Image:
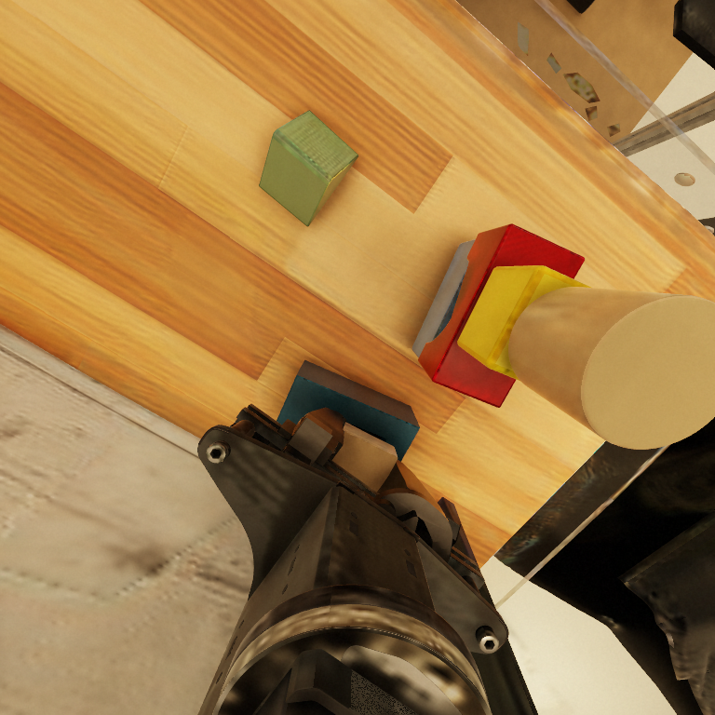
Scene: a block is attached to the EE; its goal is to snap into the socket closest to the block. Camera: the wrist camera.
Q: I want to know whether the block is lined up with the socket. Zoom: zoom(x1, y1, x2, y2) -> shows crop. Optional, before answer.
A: zoom(280, 370, 440, 530)
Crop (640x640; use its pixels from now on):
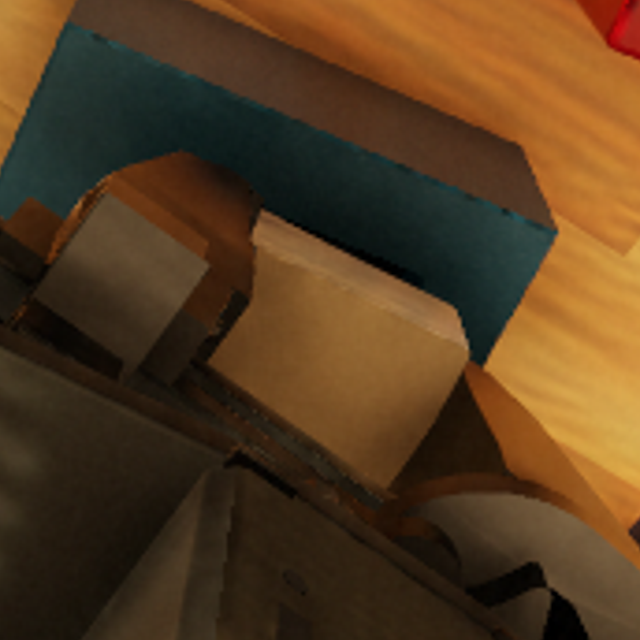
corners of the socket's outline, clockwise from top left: x=195, y=180, x=427, y=277, x=320, y=475, x=95, y=387
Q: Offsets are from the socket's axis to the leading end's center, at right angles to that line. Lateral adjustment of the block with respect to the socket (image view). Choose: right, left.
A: Left
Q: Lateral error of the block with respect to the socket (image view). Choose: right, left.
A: Right
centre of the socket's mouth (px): x=260, y=332
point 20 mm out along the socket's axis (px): x=256, y=431
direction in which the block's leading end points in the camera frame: [0.01, -0.07, 1.00]
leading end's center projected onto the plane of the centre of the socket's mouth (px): x=296, y=335
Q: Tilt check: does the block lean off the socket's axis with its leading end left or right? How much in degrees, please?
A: 1.5 degrees right
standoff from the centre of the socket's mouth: 5.5 mm
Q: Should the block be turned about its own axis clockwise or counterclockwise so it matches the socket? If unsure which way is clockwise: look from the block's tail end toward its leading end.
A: counterclockwise
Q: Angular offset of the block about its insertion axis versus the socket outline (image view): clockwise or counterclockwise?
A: clockwise
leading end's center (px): x=297, y=359
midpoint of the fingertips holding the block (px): x=312, y=337
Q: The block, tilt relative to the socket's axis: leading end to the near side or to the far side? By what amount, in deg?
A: 11.1 degrees to the far side
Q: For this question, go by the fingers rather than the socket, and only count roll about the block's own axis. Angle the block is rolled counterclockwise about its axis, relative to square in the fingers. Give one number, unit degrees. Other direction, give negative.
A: 8.4
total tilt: 11.2 degrees
